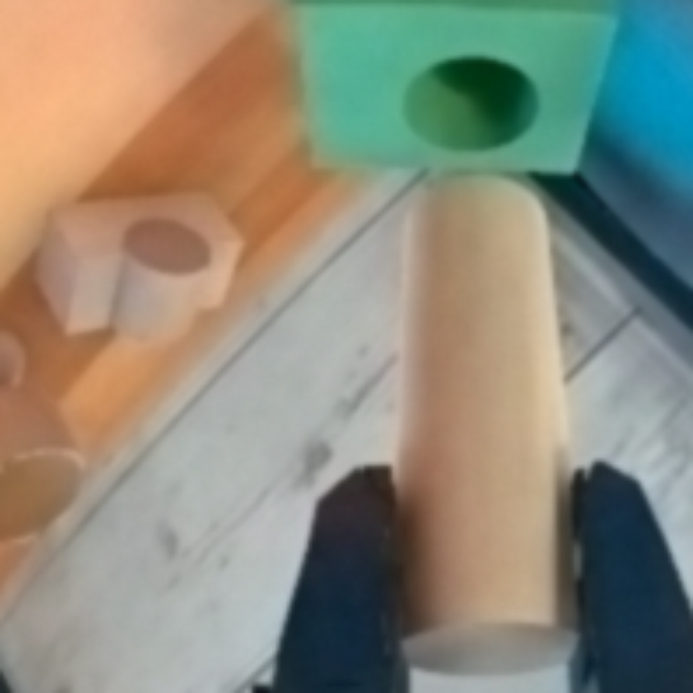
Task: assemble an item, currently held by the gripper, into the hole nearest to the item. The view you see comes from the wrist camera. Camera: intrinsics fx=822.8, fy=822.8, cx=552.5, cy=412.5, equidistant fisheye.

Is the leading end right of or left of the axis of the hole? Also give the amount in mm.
Right, 0.6 mm

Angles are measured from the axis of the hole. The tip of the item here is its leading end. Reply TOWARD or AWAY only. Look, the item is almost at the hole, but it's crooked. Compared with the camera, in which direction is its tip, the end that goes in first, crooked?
AWAY

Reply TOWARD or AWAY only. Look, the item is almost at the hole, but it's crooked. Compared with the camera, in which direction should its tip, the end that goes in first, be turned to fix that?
TOWARD

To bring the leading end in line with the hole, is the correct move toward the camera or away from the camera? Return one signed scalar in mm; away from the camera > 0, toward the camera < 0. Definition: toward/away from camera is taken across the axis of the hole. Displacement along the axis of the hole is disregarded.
-8.2

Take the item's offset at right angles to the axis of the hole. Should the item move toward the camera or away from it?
toward

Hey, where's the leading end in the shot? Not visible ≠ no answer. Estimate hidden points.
(476, 227)

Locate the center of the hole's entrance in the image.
(471, 106)

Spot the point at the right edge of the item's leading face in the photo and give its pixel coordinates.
(546, 225)

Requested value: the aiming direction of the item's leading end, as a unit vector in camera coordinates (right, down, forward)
[-0.08, -0.84, 0.54]

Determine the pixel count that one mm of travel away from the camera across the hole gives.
3.1

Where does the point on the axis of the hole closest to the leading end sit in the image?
(472, 203)

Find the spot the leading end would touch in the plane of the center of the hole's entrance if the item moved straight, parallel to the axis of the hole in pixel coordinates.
(474, 131)
